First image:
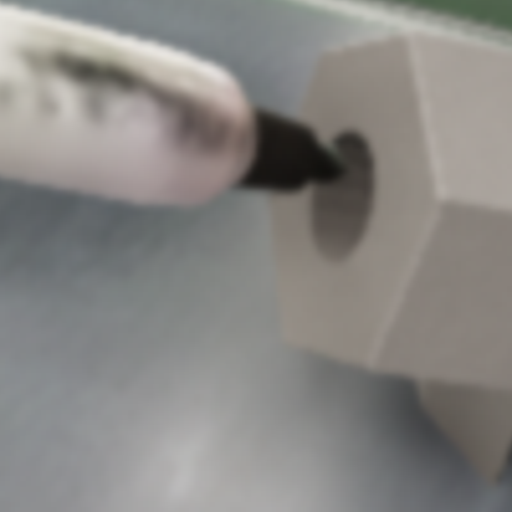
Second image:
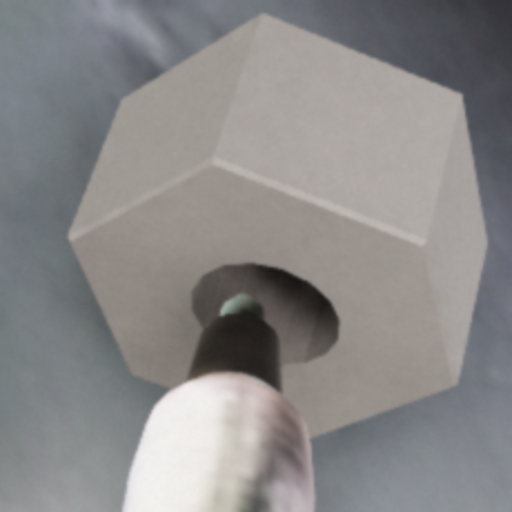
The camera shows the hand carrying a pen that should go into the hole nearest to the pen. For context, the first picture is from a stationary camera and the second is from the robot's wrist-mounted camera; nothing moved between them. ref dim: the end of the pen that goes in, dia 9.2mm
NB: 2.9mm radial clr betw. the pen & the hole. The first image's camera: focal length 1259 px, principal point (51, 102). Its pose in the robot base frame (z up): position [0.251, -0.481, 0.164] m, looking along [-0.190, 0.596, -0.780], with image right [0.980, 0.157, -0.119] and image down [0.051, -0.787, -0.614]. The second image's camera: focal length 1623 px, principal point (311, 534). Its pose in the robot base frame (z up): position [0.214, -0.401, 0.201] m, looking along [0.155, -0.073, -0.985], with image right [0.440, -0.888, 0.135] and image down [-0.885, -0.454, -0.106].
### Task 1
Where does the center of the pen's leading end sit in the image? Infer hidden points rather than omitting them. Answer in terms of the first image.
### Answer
(340, 168)

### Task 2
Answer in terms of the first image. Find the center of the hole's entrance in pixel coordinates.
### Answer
(341, 196)

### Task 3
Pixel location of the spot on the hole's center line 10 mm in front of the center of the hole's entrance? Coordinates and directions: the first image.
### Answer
(259, 182)

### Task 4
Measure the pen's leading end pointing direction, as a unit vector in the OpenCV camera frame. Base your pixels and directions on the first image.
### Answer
[0.88, 0.20, 0.44]

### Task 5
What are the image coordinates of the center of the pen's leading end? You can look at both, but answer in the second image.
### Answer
(244, 300)

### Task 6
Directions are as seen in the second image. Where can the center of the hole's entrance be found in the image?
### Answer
(265, 315)

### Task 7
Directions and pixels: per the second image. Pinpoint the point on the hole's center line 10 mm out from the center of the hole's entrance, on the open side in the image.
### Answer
(241, 394)

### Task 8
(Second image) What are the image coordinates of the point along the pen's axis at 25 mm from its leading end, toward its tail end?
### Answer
(222, 485)

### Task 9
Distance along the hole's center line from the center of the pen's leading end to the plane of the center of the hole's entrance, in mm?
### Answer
1 mm

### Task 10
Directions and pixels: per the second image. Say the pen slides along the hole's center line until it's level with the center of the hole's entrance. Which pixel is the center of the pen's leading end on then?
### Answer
(246, 296)

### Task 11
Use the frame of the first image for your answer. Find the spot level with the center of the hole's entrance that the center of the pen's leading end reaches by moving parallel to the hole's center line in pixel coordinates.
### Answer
(345, 169)

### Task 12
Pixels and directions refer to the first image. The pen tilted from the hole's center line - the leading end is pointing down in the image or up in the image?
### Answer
Down

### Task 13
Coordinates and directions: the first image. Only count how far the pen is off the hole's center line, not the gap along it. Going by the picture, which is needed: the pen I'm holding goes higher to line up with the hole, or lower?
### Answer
lower

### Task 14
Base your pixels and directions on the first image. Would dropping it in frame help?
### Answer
Yes

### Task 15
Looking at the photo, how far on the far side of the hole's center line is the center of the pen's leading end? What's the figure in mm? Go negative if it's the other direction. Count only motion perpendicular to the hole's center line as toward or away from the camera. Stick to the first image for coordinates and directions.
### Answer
0

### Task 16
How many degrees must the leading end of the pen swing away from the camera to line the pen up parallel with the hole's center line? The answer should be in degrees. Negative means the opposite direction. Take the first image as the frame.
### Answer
-13

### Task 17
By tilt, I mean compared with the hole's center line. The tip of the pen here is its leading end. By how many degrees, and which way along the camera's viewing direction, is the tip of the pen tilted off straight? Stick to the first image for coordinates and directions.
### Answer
13° away from the camera

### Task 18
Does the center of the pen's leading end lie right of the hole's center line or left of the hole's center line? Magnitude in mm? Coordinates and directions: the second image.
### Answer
Left, 2 mm

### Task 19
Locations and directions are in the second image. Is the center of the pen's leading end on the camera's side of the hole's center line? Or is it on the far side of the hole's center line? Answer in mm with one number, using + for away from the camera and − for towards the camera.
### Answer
-2

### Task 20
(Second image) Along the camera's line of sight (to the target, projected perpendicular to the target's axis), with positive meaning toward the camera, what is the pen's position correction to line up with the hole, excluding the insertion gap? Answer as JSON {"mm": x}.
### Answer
{"mm": -2}

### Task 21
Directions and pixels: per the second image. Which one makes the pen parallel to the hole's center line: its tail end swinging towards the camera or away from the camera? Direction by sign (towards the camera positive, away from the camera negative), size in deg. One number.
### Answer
-12
